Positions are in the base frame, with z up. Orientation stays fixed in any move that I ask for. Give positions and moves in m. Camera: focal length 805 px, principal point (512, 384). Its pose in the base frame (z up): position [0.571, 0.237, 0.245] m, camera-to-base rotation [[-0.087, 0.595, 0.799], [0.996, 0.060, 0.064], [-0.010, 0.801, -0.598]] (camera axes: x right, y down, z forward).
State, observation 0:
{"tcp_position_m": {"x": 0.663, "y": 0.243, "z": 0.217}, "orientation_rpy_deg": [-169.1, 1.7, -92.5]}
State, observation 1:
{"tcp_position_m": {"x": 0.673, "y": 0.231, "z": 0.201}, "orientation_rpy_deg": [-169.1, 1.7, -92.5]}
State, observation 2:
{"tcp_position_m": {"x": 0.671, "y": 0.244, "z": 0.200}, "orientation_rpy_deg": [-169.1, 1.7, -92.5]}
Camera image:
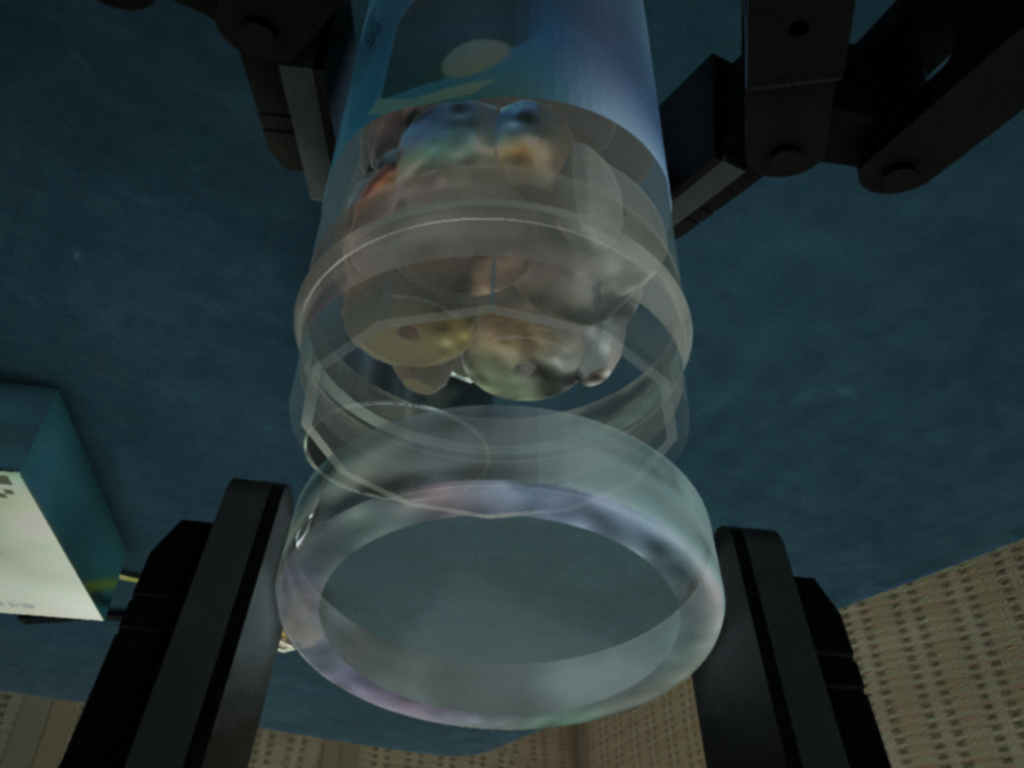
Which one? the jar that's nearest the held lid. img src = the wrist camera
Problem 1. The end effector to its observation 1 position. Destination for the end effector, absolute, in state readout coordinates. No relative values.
{"x": 0.673, "y": 0.231, "z": 0.201}

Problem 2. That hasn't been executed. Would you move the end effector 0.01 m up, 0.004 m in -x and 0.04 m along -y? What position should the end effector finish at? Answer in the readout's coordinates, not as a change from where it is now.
{"x": 0.667, "y": 0.204, "z": 0.210}

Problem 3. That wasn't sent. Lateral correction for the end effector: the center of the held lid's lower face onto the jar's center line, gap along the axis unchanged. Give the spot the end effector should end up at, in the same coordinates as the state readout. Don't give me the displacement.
{"x": 0.659, "y": 0.241, "z": 0.200}
